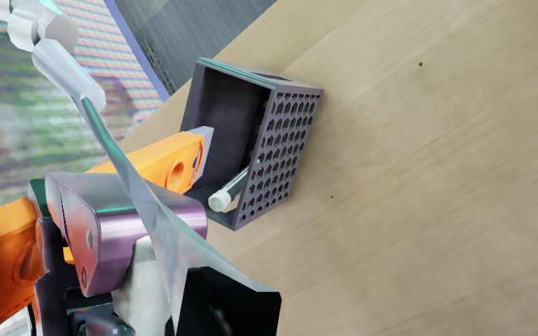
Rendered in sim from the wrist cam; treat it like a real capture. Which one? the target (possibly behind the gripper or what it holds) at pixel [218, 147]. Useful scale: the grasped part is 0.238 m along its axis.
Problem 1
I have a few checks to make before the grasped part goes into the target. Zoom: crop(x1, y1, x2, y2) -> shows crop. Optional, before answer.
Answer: crop(70, 0, 390, 320)
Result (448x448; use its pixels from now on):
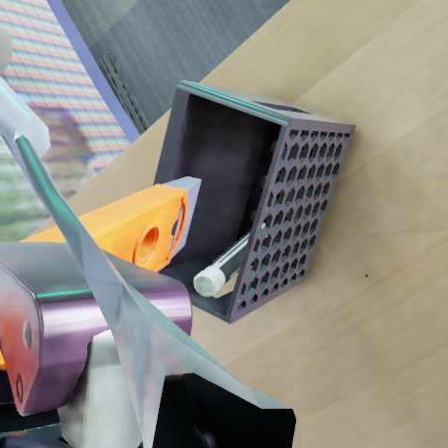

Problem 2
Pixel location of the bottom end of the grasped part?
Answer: [186, 211]

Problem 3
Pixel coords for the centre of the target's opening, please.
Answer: [208, 206]

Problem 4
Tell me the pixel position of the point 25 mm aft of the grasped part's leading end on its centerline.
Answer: [168, 221]

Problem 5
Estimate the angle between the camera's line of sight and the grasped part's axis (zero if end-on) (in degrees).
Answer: 27

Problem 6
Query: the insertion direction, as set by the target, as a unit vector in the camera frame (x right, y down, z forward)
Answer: [0.40, -0.14, 0.90]

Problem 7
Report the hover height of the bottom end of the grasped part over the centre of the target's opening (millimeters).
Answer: 29.3

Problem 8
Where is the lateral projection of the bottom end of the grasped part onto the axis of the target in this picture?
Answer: [182, 211]

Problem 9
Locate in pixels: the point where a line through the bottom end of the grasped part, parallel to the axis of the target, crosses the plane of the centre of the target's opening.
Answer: [212, 206]

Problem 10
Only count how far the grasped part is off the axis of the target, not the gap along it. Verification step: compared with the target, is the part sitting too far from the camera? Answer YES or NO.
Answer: NO

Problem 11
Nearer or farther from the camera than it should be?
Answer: nearer

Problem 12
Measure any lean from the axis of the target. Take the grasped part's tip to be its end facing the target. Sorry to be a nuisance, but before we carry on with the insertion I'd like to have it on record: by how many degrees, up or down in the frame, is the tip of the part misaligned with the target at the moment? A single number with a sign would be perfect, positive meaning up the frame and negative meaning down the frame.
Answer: +9°

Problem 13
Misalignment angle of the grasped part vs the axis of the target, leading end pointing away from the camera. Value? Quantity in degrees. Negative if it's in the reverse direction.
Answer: 8

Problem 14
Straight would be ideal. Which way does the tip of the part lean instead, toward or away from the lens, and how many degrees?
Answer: Away from the lens, 8°

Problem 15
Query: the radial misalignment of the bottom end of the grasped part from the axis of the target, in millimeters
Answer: 2.9

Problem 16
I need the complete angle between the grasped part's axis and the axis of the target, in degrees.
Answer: 12
